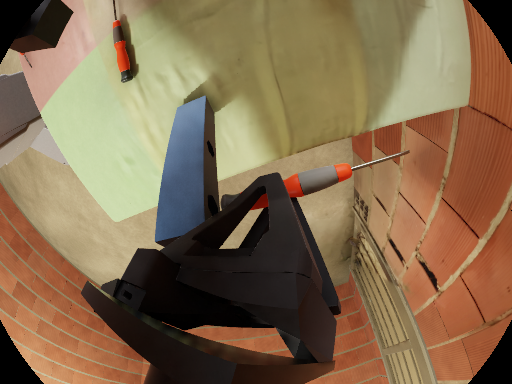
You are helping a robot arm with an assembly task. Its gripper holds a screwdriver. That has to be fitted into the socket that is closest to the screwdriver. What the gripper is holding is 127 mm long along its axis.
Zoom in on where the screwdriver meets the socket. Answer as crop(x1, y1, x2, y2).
crop(200, 150, 330, 280)
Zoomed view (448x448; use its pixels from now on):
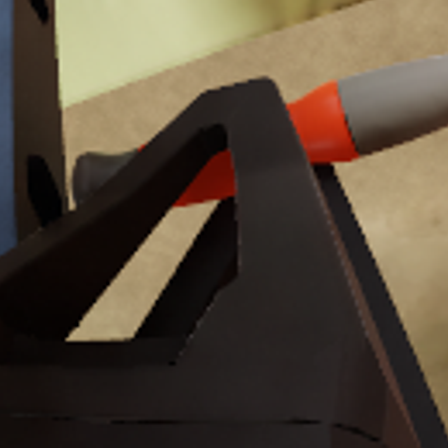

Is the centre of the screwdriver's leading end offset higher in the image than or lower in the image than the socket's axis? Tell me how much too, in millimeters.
2.3 mm lower

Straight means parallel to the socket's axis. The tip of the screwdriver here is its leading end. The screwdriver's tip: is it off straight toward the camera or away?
Away, by 12°.

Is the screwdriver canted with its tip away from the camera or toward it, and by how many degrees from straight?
Tip away from the camera, 12°

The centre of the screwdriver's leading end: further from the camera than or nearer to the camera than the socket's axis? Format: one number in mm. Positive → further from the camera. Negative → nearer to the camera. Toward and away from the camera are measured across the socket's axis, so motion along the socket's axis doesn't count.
0.1
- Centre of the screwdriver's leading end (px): (85, 196)
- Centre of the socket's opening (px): (45, 195)
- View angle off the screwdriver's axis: 62 deg
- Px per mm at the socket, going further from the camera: 1.6
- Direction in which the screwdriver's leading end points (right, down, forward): [-0.91, 0.28, 0.31]
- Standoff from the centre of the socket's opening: 8.0 mm
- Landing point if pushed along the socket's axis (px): (48, 206)
